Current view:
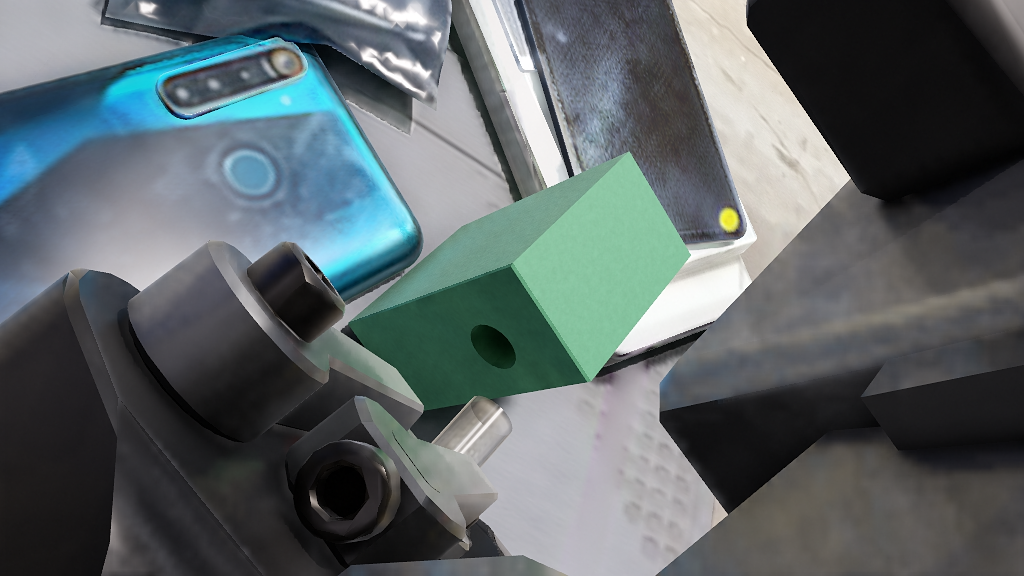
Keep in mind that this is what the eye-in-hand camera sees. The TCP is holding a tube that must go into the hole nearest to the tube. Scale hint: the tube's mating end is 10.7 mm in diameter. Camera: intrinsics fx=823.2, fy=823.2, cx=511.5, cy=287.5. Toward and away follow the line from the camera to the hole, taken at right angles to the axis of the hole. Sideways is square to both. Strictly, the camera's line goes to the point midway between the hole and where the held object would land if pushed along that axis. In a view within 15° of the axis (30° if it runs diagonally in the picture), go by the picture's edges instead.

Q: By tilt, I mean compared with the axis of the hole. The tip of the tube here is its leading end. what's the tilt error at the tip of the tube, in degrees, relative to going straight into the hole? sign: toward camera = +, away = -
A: +3°
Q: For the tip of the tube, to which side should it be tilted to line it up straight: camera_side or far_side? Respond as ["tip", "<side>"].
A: ["tip", "far_side"]
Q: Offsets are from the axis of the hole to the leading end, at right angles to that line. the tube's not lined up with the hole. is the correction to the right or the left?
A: to the left
